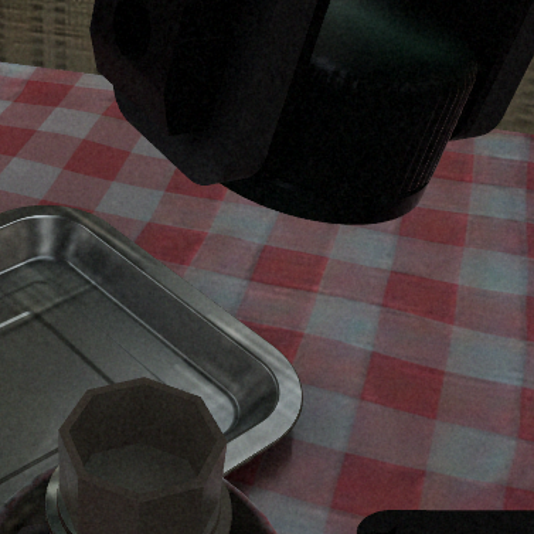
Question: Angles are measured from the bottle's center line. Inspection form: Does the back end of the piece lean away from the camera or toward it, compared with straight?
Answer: The back end leans 2° away from the camera.

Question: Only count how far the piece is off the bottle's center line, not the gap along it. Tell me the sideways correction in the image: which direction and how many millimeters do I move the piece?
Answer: Left, 16.5 mm

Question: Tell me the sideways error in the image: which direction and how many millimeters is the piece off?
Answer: Right, 16.5 mm

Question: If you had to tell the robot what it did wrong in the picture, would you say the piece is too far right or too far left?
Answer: I'd say it's too far right.

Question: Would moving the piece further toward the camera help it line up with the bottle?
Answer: Yes

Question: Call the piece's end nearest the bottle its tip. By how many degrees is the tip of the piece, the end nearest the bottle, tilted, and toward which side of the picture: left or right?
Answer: 10° to the left

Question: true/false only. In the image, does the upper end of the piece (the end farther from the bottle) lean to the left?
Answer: false
